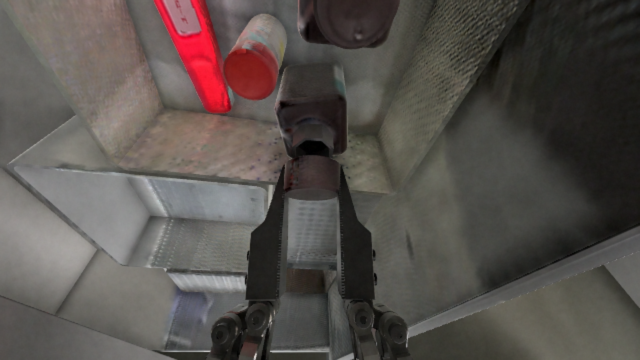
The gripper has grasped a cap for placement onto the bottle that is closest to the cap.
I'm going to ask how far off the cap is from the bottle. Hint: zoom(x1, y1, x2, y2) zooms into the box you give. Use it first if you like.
zoom(260, 130, 360, 230)
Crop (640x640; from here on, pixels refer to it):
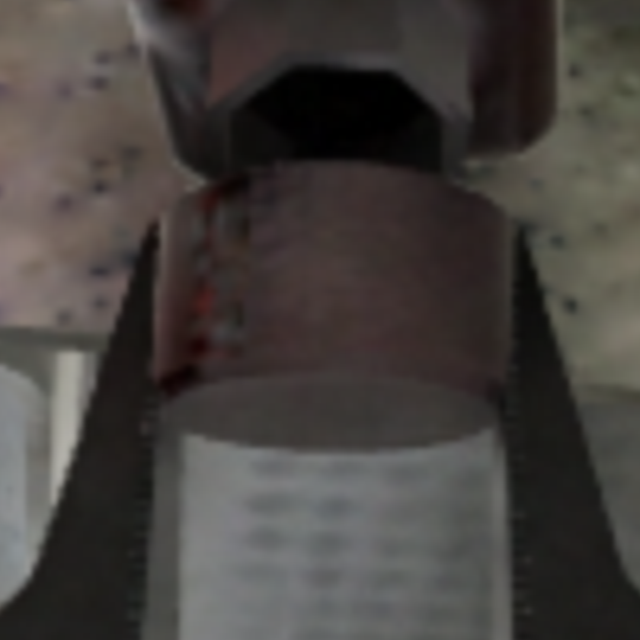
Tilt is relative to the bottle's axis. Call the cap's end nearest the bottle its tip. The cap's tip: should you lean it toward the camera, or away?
away
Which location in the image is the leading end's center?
[338, 227]
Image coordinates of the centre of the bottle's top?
[337, 155]
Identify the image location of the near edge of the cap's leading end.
[338, 157]
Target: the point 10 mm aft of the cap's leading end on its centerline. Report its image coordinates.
[336, 351]
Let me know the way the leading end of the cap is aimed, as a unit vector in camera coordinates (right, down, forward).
[0.01, -0.96, 0.29]
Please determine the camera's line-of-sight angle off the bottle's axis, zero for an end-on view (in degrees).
42
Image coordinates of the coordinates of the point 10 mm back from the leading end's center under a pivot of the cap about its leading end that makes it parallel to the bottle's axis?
[337, 323]
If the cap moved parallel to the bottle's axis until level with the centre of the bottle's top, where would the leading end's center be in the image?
[339, 155]
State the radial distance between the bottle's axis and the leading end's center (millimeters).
0.2
